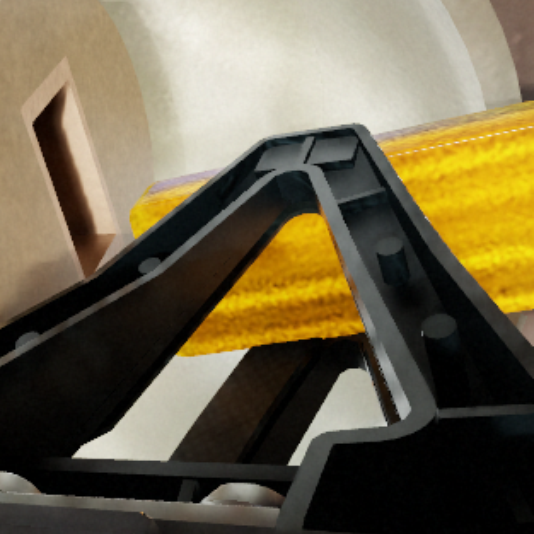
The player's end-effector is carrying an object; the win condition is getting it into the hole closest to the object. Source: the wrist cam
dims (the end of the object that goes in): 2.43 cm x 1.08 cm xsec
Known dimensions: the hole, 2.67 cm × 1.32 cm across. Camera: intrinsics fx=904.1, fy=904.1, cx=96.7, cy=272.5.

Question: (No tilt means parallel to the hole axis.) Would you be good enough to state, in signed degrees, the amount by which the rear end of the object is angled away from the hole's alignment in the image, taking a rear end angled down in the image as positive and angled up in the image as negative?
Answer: -6.7°
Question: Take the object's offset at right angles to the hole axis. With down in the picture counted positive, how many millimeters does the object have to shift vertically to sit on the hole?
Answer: -12.7 mm
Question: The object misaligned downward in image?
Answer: Yes
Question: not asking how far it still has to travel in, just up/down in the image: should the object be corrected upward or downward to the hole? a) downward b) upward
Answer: b
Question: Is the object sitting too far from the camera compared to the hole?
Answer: Yes
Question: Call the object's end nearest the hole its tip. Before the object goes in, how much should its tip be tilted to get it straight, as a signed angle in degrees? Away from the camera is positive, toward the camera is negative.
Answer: +5.6°
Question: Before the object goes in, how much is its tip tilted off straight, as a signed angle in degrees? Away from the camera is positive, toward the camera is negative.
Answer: -5.6°
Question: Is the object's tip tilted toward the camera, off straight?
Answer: Yes.
